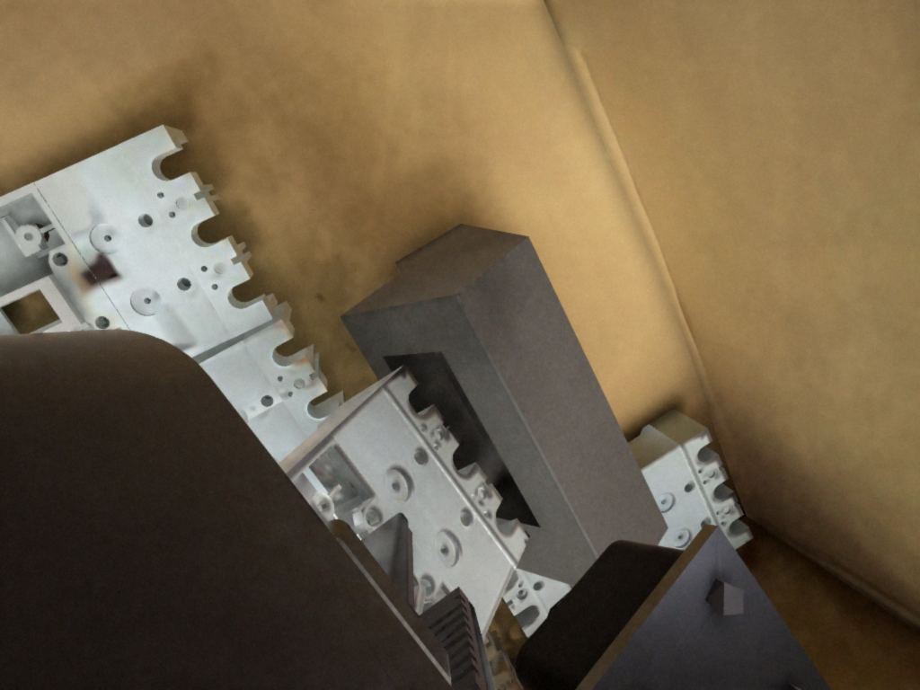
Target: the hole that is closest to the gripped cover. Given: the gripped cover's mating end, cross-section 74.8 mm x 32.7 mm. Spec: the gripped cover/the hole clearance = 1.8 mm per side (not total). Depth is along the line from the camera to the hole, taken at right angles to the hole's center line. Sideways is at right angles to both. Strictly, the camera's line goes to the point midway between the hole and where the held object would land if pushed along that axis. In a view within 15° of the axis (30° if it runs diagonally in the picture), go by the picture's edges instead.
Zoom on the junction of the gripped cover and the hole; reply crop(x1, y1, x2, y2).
crop(250, 300, 580, 630)
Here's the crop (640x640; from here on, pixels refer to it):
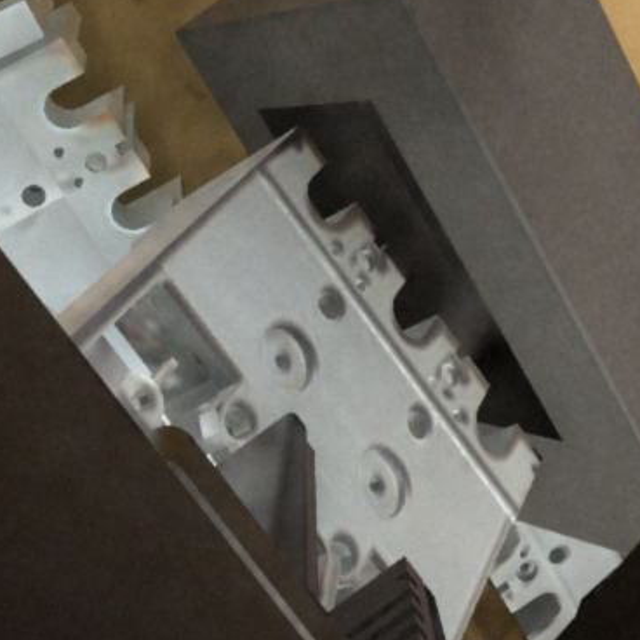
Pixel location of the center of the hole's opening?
(408, 274)
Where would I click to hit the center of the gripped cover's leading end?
(358, 326)
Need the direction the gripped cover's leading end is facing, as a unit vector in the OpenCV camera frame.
[0.37, -0.39, 0.84]
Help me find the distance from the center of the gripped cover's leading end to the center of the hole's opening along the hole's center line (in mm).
15.1
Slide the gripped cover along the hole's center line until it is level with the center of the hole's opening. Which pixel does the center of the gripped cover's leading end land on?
(409, 274)
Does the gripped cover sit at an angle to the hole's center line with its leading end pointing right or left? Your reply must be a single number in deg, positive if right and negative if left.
-5
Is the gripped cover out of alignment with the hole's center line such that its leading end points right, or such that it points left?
left
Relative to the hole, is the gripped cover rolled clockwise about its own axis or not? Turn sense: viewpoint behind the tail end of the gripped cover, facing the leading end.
no
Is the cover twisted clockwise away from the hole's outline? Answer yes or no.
No
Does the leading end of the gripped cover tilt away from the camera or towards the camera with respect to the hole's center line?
away
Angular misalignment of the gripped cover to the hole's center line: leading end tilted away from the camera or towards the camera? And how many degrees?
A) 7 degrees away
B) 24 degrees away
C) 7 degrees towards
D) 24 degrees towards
B
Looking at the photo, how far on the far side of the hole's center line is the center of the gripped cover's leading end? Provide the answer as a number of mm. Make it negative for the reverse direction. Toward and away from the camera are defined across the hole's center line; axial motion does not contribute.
-0.2
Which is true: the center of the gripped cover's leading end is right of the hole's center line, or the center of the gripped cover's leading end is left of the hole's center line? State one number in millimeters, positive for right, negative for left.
0.1
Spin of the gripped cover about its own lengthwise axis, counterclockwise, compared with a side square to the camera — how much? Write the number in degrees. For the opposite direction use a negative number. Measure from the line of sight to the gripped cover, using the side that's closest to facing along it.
-21
